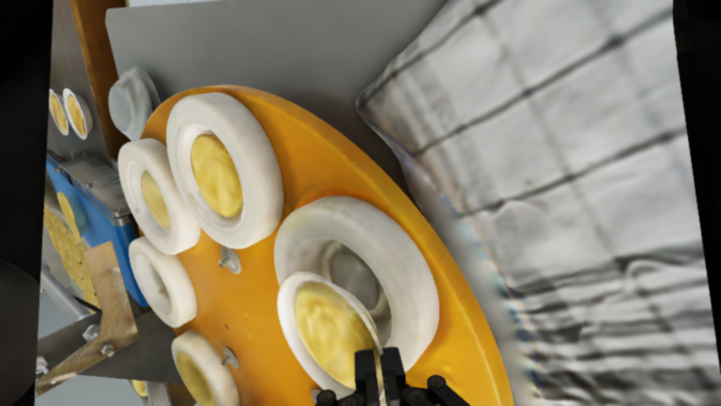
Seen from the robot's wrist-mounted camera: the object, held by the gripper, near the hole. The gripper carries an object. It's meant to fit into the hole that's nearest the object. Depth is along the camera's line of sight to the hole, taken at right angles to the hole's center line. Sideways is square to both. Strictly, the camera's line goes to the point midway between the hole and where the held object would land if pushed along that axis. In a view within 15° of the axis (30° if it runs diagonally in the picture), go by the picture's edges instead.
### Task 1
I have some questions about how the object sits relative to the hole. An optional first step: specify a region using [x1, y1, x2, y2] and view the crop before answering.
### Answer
[210, 126, 490, 406]
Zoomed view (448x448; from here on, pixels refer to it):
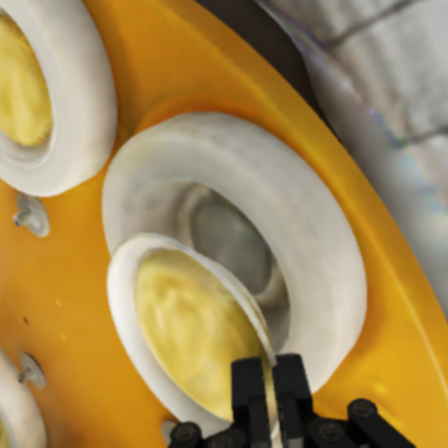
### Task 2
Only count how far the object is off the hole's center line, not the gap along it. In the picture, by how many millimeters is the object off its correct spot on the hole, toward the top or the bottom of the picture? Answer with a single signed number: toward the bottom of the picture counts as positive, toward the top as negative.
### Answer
+13.6 mm
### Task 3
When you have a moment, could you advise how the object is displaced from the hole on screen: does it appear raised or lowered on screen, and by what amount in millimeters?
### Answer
Lowered, 13.6 mm
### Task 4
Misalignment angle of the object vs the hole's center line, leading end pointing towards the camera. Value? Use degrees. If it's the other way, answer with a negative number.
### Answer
1
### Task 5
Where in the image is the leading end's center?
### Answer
[215, 317]
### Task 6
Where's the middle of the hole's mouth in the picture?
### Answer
[203, 274]
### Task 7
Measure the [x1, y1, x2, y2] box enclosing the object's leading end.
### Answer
[163, 250, 274, 383]
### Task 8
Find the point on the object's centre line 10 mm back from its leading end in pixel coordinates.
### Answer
[194, 335]
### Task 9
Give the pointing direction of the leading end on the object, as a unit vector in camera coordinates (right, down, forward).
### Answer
[0.63, -0.31, 0.71]
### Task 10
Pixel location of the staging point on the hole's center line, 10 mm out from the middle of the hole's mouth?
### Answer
[183, 289]
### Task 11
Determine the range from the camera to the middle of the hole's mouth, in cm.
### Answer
20.5 cm
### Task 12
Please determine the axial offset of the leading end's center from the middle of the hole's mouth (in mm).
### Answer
5.0 mm
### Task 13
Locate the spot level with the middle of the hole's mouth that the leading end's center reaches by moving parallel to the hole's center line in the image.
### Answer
[224, 309]
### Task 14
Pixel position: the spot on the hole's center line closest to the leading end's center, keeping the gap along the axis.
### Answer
[193, 281]
